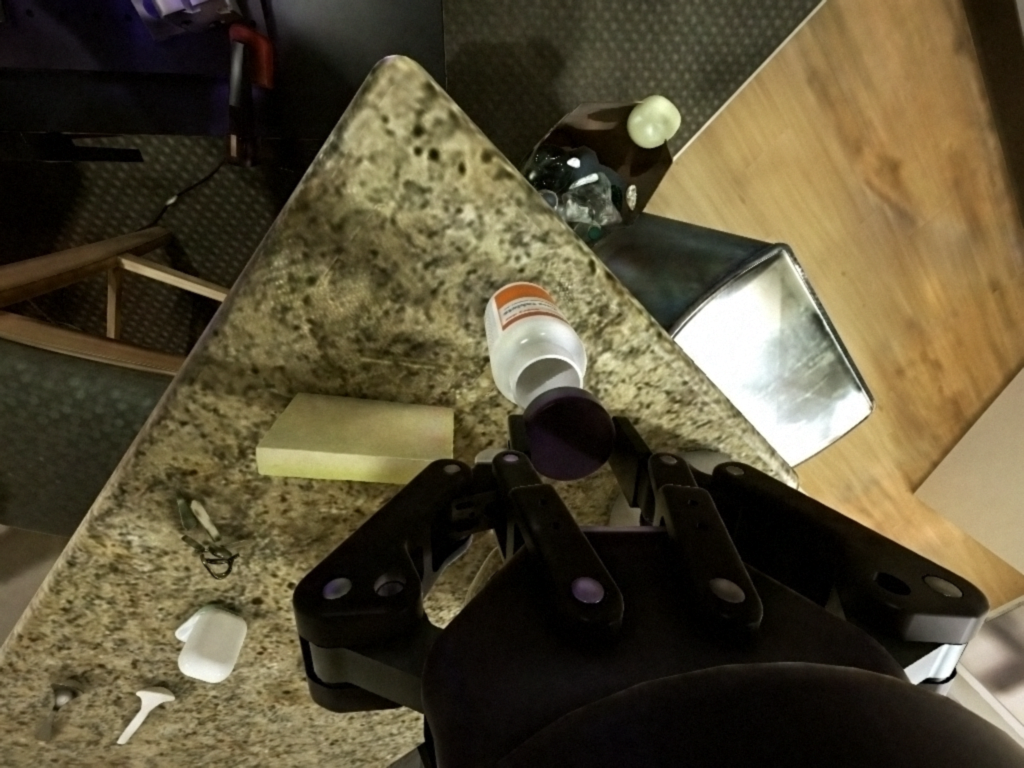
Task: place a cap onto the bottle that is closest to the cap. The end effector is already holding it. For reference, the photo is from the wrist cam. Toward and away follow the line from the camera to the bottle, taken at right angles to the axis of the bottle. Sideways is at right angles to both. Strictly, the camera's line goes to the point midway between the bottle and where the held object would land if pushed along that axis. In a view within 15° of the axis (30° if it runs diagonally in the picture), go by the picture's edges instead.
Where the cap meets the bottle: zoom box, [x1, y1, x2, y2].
[450, 310, 640, 500]
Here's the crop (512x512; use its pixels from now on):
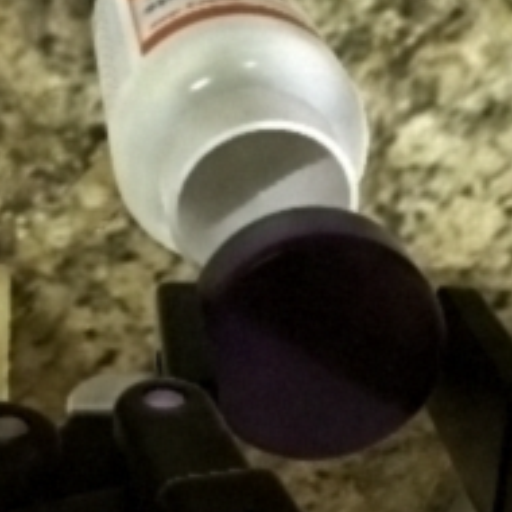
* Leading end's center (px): [306, 316]
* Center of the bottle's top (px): [264, 208]
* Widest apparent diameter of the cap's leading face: 239 px
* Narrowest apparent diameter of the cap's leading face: 212 px
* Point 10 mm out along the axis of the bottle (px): [275, 238]
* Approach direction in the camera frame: [-0.11, -0.48, 0.87]
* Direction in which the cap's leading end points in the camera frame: [-0.05, -0.33, 0.94]
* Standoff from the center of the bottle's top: 18.2 mm
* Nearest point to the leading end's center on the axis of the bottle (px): [285, 264]
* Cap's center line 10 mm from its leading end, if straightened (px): [321, 353]
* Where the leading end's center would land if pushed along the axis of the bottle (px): [283, 258]

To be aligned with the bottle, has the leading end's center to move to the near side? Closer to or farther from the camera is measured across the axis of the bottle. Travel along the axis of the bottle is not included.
Yes

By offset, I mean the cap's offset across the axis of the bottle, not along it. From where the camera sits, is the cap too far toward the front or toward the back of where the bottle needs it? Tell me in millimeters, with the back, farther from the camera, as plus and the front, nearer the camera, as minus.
+11.4 mm

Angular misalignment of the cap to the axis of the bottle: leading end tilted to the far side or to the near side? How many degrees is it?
Far side, 10.2 degrees

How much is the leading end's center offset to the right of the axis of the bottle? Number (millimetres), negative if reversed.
0.0

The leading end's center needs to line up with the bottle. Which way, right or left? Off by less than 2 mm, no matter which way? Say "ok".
ok
